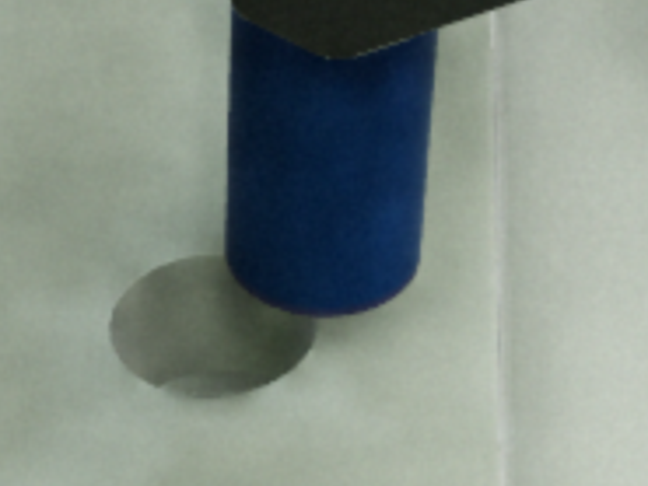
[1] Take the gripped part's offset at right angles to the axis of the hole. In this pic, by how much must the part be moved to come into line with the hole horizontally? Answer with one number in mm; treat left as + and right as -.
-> +9.1 mm
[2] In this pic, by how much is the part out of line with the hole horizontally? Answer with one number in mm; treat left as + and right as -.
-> -9.1 mm
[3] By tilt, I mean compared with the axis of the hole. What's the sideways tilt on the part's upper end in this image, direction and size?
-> Right, 2.6°
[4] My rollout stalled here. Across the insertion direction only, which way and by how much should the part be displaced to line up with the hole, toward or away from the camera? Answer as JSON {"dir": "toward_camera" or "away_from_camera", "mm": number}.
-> {"dir": "toward_camera", "mm": 2.9}
